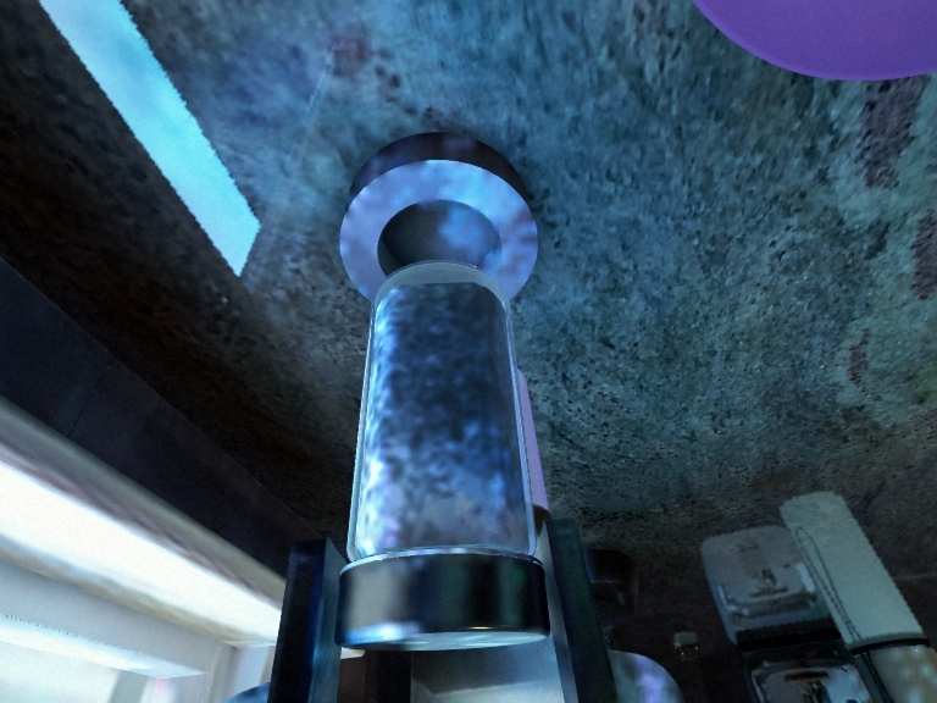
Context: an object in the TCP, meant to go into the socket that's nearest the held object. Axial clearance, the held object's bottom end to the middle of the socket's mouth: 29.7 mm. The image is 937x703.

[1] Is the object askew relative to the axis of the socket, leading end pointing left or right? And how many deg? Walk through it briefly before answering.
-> Leading end at (441, 304)
50 mm back along its center line: (442, 453)
If it were straight, that would be at (444, 441)
The difference has a component of 2.6 px left
At about 3.99 px/mm, that's 2.6 / 3.99 = 0.7 mm
Its rear end leans asin(0.7 / 50) = 1° that way, so its leading end points right
=> right, 1°
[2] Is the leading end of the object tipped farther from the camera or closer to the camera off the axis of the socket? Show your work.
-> Leading end at (441, 304)
50 mm back along its center line: (442, 453)
If it were straight, that would be at (444, 441)
The difference has a component of 13.8 px farther from the camera
At about 2.11 px/mm, that's 13.8 / 2.11 = 6.5 mm
Its rear end leans asin(6.5 / 50) = 7° that way, so its leading end points closer to the camera
=> closer
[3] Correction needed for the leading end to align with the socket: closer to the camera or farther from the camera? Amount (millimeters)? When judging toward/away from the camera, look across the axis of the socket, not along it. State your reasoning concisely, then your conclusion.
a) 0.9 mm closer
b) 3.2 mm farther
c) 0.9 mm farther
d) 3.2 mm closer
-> Leading end at (441, 304), socket at (440, 255)
Gap along the axis ≈ 29.7 mm
Pushed straight in, it lands at (439, 248)
Its miss has a component of 7.4 px closer to the camera
Scale that way ≈ 2.31 px/mm
Offset = 7.4 / 2.31 = 3.2 mm
=> b
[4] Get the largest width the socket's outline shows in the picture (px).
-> 125 px
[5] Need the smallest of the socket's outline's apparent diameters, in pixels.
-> 102 px
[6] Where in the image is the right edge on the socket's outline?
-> (502, 254)
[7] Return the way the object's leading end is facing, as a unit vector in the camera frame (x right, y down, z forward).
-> [-0.04, -0.82, 0.57]
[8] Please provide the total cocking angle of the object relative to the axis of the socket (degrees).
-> 8°
